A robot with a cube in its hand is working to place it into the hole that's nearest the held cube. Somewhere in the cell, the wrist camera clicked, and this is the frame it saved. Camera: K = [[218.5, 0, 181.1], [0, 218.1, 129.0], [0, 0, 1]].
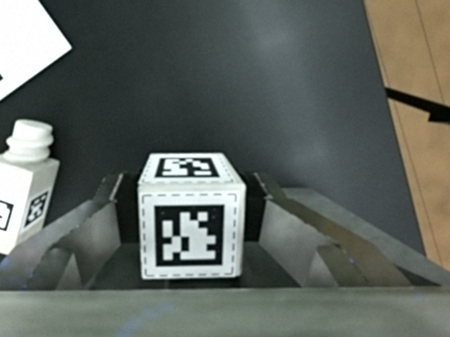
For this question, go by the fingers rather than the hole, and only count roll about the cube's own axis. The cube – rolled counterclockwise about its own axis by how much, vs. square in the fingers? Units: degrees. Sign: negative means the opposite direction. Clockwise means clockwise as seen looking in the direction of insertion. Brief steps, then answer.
Across its leading end, its midline runs from (147, 245) to (229, 243)
Square in the fingers, that would run from (147, 244) to (229, 243)
So it's rolled about 1° counterclockwise
Final answer: 1

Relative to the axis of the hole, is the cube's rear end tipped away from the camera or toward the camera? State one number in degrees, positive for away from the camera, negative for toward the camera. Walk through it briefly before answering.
If it were straight, the cube would be seen about 57° from end-on
It's seen about 52° from end-on
Its rear end leans 57 - 52 = 5° toward the camera, so its leading end points away from the camera
Final answer: -5

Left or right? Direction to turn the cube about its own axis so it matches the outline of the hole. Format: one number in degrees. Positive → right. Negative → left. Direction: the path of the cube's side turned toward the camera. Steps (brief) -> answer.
Across its leading end, its midline runs from (147, 245) to (229, 243)
Matched to the hole, that would run from (147, 244) to (229, 243)
So it's rolled about 1° right
Final answer: -1

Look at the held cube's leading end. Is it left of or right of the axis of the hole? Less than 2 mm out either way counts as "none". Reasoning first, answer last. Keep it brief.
Leading end at (188, 244), hole at (208, 272)
Gap along the axis ≈ 10.8 mm
Pushed straight in, it lands at (188, 272)
Its miss has a component of 19.8 px left
Scale that way ≈ 2.75 px/mm
Offset = 19.8 / 2.75 = 7.2 mm
Final answer: Left

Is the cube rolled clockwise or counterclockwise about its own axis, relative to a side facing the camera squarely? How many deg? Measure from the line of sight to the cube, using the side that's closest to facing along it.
Counterclockwise, 3°
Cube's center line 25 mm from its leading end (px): (189, 179)
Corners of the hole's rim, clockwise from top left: (168, 246), (239, 245), (269, 312), (162, 313)
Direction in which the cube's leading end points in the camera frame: [0.00, 0.98, 0.18]
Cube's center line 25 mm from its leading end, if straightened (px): (188, 176)
